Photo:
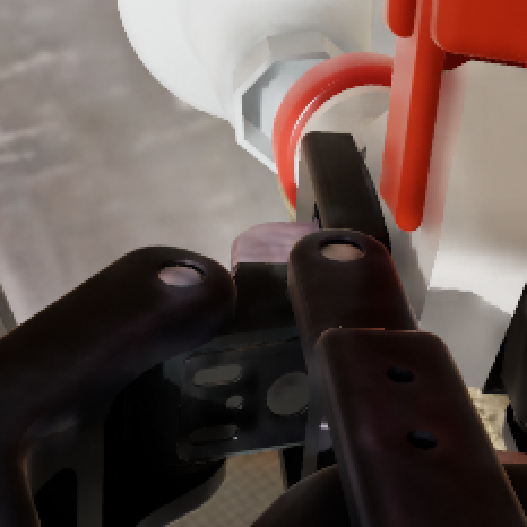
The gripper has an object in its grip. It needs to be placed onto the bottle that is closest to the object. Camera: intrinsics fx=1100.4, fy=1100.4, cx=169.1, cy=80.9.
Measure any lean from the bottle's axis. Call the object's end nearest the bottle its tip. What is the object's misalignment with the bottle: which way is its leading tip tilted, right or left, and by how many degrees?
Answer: Left, 3 degrees

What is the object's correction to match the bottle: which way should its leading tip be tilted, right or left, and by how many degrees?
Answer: Right, 3 degrees

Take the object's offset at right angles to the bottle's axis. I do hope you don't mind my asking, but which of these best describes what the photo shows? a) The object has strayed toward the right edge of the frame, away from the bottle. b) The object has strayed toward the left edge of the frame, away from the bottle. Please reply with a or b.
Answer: a

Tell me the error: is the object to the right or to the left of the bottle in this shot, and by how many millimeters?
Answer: To the right, 10 millimeters

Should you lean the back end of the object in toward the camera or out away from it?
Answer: away

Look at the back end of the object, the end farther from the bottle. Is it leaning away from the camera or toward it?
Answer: Toward it

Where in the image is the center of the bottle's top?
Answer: (300, 114)

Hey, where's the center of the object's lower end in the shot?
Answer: (360, 139)

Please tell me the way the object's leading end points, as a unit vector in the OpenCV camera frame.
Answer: [0.02, -0.18, 0.98]

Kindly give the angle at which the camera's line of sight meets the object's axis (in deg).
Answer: 16 deg

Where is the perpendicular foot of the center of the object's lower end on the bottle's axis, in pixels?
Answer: (306, 143)

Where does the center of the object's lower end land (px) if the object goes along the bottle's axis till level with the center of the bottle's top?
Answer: (351, 110)

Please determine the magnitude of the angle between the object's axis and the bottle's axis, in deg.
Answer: 12 deg
